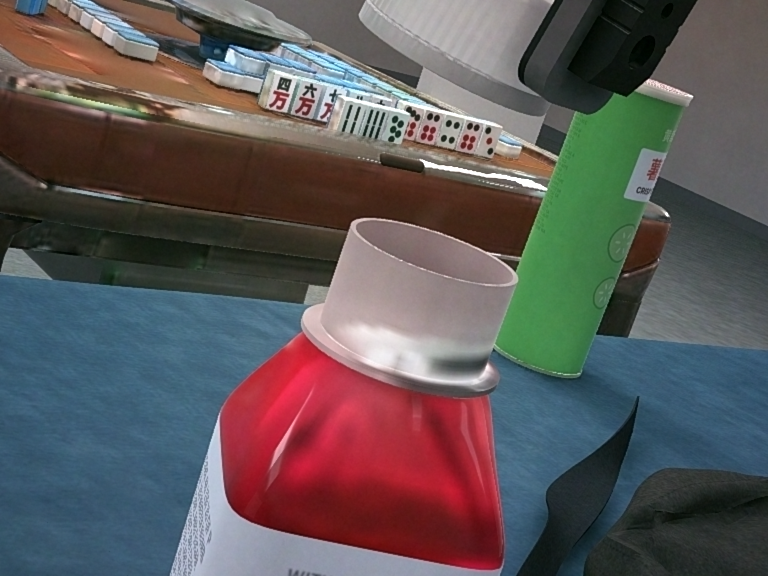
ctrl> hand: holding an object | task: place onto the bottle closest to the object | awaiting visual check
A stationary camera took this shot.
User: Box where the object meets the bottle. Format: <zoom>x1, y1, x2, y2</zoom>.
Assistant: <zoom>240, 0, 630, 390</zoom>
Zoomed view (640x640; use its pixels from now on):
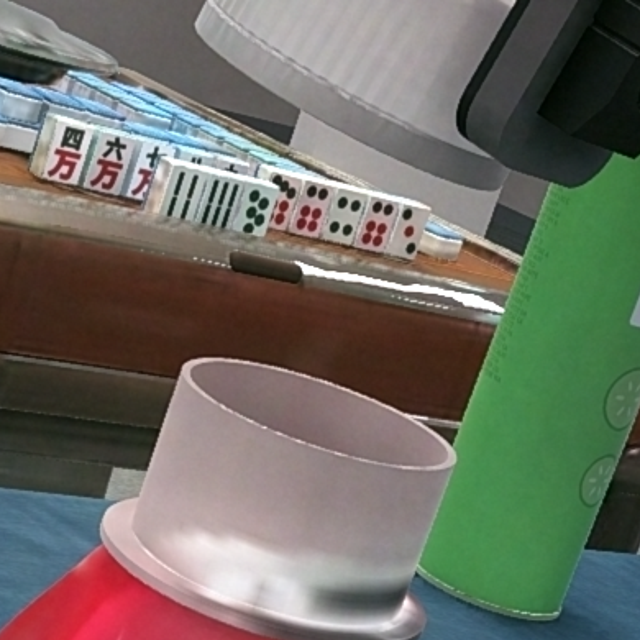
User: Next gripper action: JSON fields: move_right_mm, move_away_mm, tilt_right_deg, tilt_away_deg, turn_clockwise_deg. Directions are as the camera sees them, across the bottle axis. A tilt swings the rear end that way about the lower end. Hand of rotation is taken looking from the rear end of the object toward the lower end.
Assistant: {"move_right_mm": 8.4, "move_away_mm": -6.9, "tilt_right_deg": -10, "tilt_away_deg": 4, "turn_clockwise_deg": 0}
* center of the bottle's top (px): [320, 410]
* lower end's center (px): [348, 105]
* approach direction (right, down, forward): [-0.31, 0.92, 0.25]
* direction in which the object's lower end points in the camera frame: [-0.46, 0.83, 0.31]
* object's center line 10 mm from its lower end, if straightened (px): [376, 22]
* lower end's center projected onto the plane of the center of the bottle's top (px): [257, 375]
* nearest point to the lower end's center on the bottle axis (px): [416, 133]
